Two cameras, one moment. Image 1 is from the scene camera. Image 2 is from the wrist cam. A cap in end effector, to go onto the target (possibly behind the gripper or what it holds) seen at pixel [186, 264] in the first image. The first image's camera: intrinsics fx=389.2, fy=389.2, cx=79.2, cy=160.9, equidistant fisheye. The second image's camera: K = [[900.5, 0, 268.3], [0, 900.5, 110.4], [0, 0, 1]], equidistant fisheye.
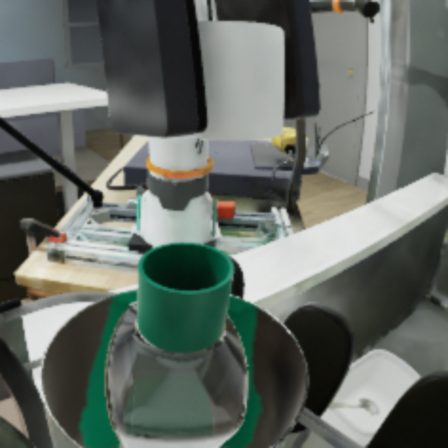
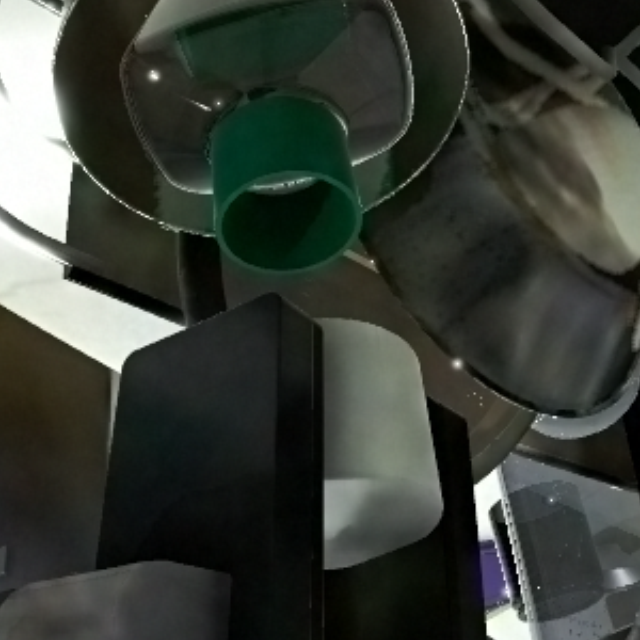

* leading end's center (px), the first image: (219, 128)
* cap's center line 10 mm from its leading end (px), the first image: (219, 72)
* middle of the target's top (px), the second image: (289, 226)
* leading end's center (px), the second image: (314, 381)
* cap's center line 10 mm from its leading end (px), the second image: (321, 460)
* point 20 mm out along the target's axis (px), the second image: (306, 344)
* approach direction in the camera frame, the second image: [-0.09, -0.63, 0.77]
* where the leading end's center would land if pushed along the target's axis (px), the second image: (286, 199)
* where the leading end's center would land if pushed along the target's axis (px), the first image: (210, 266)
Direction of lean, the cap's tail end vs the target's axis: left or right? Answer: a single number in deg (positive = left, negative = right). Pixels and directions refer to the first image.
0
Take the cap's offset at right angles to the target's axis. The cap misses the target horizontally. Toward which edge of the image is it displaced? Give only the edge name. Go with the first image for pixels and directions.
right
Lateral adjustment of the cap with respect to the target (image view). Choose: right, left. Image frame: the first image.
Left
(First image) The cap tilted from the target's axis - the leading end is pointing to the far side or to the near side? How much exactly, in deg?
3° to the near side
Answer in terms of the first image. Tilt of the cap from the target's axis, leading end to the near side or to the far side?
near side
